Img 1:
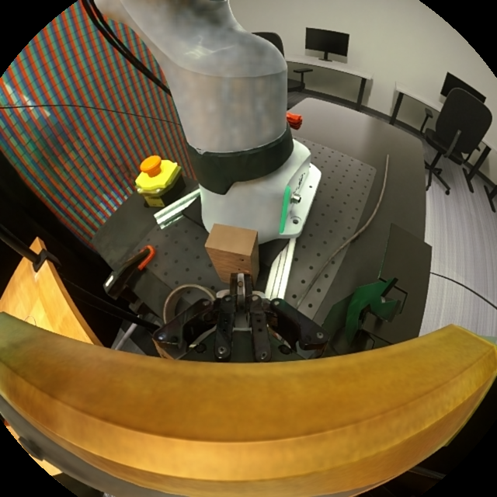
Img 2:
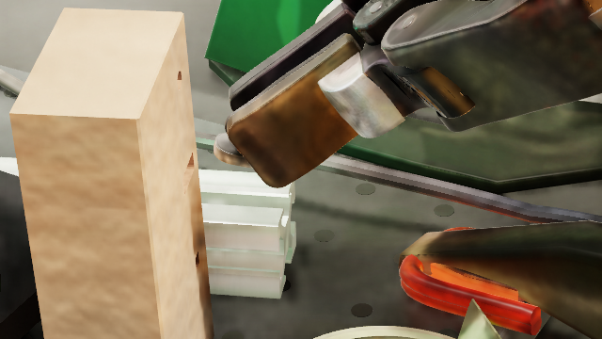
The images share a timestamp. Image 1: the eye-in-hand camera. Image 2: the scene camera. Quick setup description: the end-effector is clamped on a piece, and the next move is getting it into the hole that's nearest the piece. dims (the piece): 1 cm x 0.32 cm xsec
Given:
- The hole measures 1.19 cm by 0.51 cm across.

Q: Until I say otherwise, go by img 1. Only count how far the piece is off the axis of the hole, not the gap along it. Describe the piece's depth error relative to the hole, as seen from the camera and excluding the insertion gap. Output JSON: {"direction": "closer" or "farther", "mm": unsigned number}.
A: {"direction": "closer", "mm": 8.6}
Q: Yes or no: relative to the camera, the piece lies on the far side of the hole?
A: No
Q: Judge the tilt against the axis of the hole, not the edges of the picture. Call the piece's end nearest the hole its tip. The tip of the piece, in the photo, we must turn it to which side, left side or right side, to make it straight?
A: right
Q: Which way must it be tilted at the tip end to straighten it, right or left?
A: right
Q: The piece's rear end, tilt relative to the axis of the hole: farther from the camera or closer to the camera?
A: farther
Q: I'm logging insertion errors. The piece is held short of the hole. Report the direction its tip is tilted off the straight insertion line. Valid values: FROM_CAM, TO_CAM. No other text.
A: TO_CAM
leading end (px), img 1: (240, 273)
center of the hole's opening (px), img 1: (243, 270)
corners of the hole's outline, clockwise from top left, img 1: (238, 268), (248, 270), (248, 272), (238, 270)
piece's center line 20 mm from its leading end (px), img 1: (240, 291)
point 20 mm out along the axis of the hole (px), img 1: (238, 286)
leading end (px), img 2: (214, 145)
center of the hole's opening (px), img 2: (188, 173)
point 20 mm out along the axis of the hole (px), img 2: (268, 177)
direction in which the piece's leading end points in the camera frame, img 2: [-0.97, -0.18, -0.17]
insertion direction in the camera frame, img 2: [-0.99, -0.05, 0.16]
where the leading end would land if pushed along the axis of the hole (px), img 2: (185, 143)
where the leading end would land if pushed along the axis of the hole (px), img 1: (242, 267)
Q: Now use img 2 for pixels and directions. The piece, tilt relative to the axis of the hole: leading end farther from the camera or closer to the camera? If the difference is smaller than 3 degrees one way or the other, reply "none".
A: closer
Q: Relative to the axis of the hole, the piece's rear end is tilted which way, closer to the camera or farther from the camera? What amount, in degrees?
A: farther, 19.2 degrees
